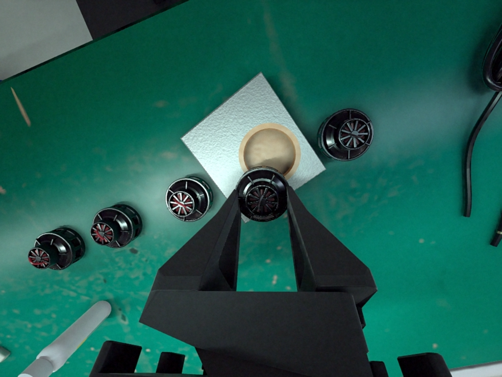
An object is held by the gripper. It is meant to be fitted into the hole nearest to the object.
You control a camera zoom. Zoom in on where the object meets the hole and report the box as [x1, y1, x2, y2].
[170, 100, 380, 310]
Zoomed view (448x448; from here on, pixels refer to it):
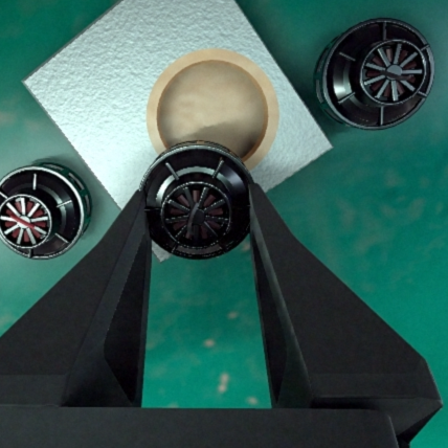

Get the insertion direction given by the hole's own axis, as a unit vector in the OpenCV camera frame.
[0.07, -0.19, 0.98]

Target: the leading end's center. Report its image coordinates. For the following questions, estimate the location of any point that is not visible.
(197, 193)

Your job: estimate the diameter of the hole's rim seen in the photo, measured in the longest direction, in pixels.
114 px

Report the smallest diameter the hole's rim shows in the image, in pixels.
111 px

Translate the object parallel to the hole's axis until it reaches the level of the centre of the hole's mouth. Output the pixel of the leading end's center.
(197, 190)

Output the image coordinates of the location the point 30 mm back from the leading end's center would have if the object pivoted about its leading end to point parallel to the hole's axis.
(196, 214)

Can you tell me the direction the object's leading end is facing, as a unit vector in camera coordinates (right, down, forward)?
[0.07, -0.25, 0.96]

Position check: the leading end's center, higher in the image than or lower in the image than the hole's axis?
lower

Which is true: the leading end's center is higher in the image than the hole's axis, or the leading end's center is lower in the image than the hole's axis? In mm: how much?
lower, 26.3 mm

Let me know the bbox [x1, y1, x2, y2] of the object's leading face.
[144, 139, 252, 243]

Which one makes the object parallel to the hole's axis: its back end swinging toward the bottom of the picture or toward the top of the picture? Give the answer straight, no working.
up

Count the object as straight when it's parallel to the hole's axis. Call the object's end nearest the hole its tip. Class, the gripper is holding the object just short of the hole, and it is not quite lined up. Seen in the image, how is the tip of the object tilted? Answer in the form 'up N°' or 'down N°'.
up 4°

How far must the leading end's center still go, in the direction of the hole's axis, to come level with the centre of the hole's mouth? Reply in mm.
Unclear from nearly end-on: about 0 to 7 mm. A look from the side would help.

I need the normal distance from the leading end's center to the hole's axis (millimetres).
26.7 mm
